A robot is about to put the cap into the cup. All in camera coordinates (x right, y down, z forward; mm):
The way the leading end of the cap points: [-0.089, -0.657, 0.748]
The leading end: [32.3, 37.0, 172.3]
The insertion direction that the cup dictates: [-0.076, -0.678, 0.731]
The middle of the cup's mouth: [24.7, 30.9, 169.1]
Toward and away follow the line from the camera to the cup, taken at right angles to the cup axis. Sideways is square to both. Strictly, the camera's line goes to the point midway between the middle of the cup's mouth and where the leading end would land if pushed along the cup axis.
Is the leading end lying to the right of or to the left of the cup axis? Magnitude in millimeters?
right, 6 mm
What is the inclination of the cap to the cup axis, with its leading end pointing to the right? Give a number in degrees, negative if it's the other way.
-1
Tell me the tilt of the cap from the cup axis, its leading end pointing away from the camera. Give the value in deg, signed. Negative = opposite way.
1
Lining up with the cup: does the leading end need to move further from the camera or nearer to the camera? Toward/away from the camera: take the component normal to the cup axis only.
nearer
